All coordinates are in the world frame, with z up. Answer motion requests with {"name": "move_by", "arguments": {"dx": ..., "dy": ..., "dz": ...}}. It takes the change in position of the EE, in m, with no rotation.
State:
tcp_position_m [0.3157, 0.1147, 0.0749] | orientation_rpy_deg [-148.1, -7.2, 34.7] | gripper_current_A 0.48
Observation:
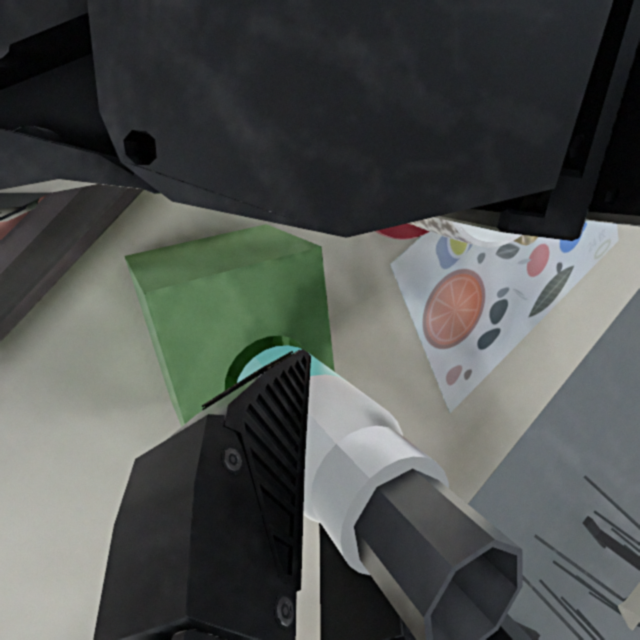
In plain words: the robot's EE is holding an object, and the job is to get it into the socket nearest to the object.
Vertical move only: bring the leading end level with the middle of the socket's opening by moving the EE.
{"name": "move_by", "arguments": {"dx": 0.0000, "dy": 0.0000, "dz": -0.0055}}

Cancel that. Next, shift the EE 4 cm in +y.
{"name": "move_by", "arguments": {"dx": 0.0000, "dy": 0.0400, "dz": 0.0000}}
